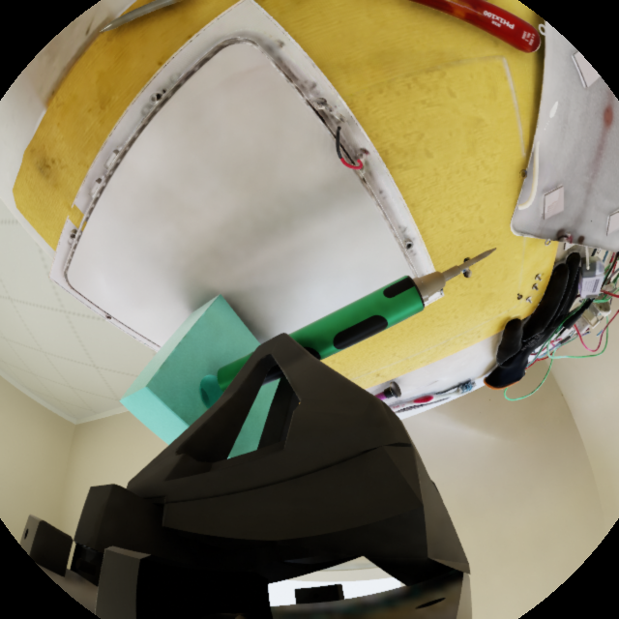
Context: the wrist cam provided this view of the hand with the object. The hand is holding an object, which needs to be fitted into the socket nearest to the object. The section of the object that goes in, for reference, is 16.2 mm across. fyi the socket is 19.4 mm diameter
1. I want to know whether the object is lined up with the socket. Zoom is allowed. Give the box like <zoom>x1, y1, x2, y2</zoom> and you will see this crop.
<zoom>170, 280, 340, 450</zoom>
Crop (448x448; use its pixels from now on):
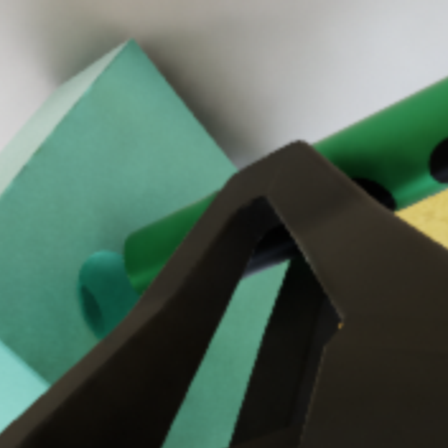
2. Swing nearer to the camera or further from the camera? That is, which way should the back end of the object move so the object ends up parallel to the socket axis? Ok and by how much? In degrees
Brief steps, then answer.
Leading end at (149, 270)
50 mm back along its center line: (385, 163)
If it were straight, that would be at (379, 173)
The difference has a component of 11.5 px further from the camera
At about 2.26 px/mm, that's 11.5 / 2.26 = 5.1 mm
Its back end leans asin(5.1 / 50) = 6° that way, so its leading end points nearer to the camera
Final answer: Nearer, 6 deg
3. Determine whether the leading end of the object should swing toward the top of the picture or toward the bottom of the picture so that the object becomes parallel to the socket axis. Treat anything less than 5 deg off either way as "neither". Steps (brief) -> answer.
Leading end at (149, 270)
50 mm back along its center line: (385, 163)
If it were straight, that would be at (379, 173)
The difference has a component of 8.1 px toward the top of the picture
At about 6.38 px/mm, that's 8.1 / 6.38 = 1.3 mm
Its back end leans asin(1.3 / 50) = 1° that way, so its leading end points toward the bottom of the picture
Final answer: neither
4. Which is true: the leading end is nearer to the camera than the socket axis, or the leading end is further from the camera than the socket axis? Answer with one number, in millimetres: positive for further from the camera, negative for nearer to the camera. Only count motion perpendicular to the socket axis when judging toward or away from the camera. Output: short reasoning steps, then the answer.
Leading end at (149, 270), socket at (118, 300)
Gap along the axis ≈ 4.7 mm
Pushed straight in, it lands at (133, 277)
Its miss has a component of 23.3 px further from the camera
Scale that way ≈ 3.63 px/mm
Offset = 23.3 / 3.63 = 6.4 mm
Final answer: 6.4
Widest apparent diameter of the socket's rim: 105 px
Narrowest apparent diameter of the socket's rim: 73 px
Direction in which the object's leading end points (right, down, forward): [-0.87, 0.45, 0.22]
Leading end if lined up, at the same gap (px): (134, 294)
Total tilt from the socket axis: 6 deg
